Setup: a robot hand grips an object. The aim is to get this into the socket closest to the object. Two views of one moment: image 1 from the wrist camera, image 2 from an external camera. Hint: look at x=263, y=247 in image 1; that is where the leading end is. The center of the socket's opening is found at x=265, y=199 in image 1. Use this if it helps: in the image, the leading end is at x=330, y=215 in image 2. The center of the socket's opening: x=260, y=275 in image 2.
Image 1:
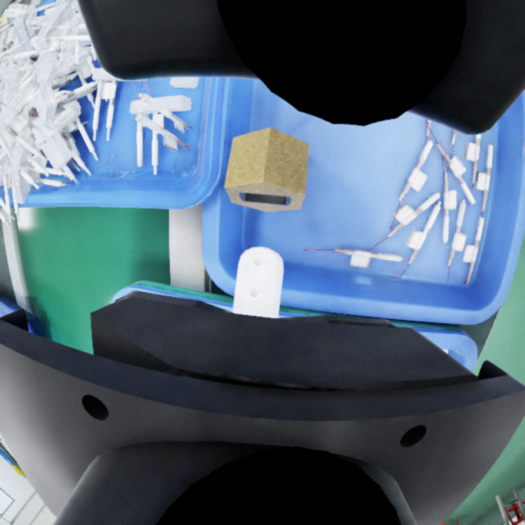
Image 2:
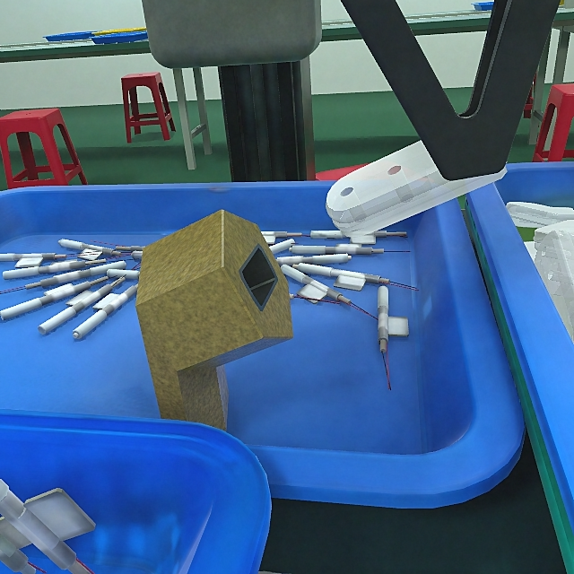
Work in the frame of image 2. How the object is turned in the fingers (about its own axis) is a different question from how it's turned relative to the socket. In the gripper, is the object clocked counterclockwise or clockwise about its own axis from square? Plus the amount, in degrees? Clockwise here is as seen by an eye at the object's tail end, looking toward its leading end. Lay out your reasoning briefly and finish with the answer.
Across its leading end, its midline runs from x=323, y=202 to x=338, y=228
Square in the fingers, that would run from x=323, y=199 to x=337, y=230
So it's rolled about 23° counterclockwise
So: counterclockwise, 23°
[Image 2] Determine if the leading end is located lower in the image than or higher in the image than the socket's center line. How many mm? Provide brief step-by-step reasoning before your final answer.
Leading end at x=330, y=215, socket at x=260, y=275
Gap along the axis ≈ 28.0 mm
Pushed straight in, it lands at x=250, y=251
Its miss has a component of 26.0 px up in the image
Scale that way ≈ 3.21 px/mm
Offset = 26.0 / 3.21 = 8.1 mm
So: higher, 8.1 mm
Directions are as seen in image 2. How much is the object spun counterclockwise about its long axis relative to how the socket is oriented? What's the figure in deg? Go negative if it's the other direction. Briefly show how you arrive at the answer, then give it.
Across its leading end, its midline runs from x=323, y=202 to x=338, y=228
Matched to the socket, that would run from x=323, y=200 to x=338, y=230
So it's rolled about 18° counterclockwise
So: 18
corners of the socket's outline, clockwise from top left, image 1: x=242, y=193, x=287, y=197, x=286, y=204, x=244, y=201
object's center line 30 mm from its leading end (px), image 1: x=256, y=309
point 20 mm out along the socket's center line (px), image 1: x=260, y=234
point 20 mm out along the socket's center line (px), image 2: x=317, y=251
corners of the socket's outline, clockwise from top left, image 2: x=259, y=246, x=276, y=278, x=260, y=308, x=241, y=272
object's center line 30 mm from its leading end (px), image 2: x=428, y=172
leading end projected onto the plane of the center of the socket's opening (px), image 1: x=269, y=194
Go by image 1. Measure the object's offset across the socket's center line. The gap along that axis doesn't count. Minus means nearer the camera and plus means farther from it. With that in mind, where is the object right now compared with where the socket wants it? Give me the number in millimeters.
-7.9 mm
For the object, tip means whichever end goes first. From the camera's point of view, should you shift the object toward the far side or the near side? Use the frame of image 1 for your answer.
The far side
